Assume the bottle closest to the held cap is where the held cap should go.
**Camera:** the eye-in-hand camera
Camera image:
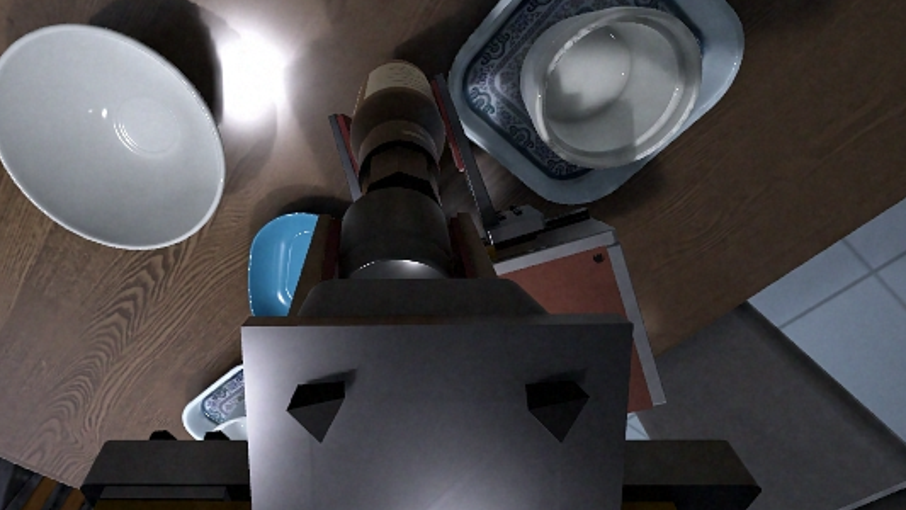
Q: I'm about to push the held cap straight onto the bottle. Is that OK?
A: No. Tilt the held cap's tail end 11 degrees towards the camera, pivoting on its leading end. Move the held cap 2 mm right and 2 mm towards the camera. Then push it straight on.
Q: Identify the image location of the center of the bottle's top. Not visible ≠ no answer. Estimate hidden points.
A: [400, 209]
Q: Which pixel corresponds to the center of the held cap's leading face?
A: [393, 230]
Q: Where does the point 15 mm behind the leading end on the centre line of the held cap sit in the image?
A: [395, 266]
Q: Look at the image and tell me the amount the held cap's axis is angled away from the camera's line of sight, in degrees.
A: 40 degrees
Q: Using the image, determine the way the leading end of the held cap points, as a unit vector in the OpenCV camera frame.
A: [0.01, -0.63, 0.78]
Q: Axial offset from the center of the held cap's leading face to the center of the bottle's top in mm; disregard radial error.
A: 10 mm
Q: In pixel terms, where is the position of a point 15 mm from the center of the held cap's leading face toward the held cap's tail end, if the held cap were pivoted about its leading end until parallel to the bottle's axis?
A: [394, 258]
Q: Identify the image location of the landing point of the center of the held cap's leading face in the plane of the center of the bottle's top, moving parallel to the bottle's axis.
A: [393, 214]
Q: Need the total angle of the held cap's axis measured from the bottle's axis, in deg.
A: 11 degrees
